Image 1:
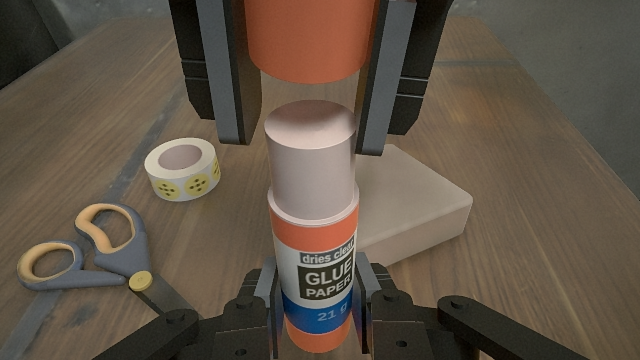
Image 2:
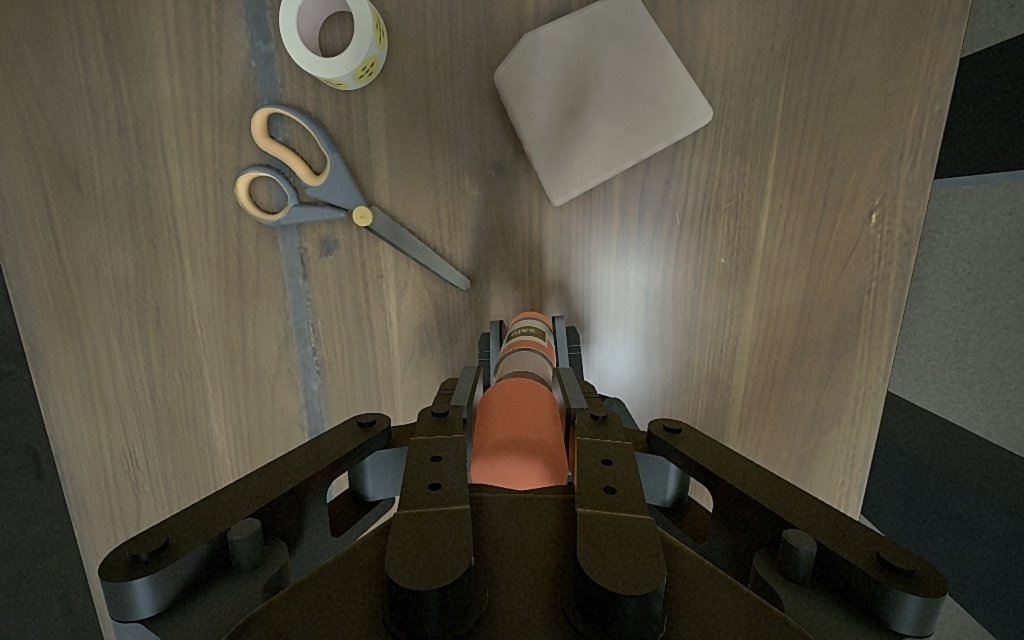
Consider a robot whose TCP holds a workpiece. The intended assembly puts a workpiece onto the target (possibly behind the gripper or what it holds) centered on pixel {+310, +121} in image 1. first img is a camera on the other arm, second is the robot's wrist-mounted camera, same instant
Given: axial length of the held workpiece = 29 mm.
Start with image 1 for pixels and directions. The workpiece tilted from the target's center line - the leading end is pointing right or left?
Left

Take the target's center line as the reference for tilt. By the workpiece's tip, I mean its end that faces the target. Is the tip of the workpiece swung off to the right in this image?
No.

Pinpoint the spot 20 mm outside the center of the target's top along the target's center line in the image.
(307, 43)

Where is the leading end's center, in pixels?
(307, 50)

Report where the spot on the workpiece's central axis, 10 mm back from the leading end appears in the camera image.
(309, 6)

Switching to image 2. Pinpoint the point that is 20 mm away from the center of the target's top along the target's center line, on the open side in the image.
(518, 426)

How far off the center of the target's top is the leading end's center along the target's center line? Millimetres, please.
17.2 mm

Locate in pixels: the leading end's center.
(517, 413)

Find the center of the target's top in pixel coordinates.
(521, 400)

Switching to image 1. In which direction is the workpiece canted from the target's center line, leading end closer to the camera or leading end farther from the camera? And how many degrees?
Farther, 8.9 degrees

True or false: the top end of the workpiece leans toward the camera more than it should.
True

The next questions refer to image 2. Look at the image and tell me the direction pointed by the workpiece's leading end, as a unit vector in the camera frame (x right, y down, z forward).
[0.00, -0.37, 0.93]

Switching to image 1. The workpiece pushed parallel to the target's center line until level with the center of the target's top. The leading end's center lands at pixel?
(310, 115)

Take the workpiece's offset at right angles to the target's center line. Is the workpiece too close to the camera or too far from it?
Too far

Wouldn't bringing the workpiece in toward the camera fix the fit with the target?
Yes

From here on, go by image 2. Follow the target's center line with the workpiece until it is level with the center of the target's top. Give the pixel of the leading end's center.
(520, 392)

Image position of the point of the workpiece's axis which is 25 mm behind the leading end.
(519, 465)
